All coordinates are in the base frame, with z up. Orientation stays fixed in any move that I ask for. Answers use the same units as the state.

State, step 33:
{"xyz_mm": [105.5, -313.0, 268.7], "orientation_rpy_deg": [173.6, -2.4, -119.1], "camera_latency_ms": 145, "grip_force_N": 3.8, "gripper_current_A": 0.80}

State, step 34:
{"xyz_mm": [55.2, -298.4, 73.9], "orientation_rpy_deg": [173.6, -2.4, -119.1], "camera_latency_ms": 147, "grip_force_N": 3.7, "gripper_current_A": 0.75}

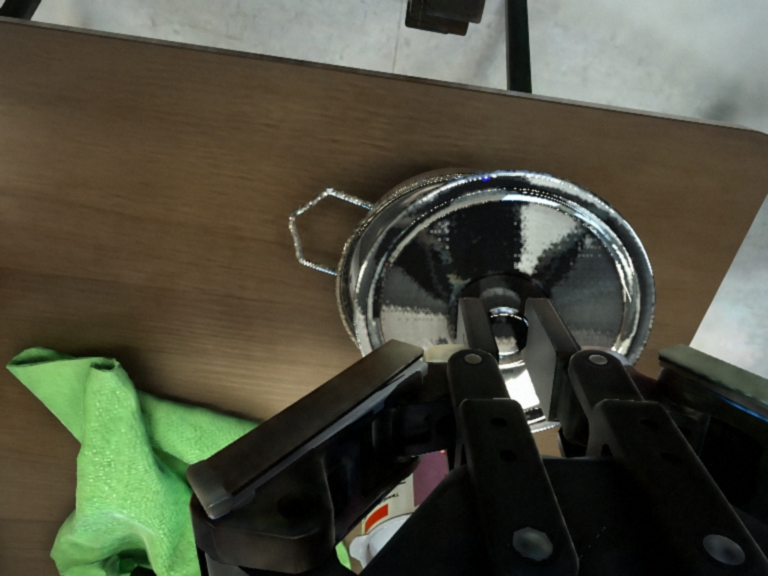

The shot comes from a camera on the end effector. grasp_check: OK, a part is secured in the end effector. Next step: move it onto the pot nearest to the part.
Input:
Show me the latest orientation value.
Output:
[173.6, -2.4, -119.1]
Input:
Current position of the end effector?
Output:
[55.2, -298.4, 73.9]
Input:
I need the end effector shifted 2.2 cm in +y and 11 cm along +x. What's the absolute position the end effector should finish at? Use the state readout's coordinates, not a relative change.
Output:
[165.2, -276.4, 73.9]
